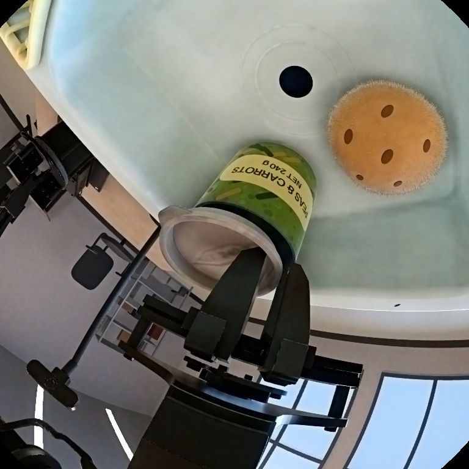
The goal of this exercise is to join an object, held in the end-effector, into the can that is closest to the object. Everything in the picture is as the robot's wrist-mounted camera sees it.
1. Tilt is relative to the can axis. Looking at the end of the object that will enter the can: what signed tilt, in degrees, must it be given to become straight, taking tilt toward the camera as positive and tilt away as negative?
10.9°
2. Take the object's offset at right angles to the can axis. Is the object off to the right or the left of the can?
It's off to the left.
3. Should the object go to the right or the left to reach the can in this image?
The right
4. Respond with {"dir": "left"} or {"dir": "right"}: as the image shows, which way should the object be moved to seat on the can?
{"dir": "right"}
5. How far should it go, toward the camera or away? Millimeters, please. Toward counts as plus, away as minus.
-2 mm
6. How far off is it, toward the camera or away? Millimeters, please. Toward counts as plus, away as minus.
+2 mm
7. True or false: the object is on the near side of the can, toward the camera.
True
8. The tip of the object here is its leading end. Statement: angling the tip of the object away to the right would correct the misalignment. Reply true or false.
true
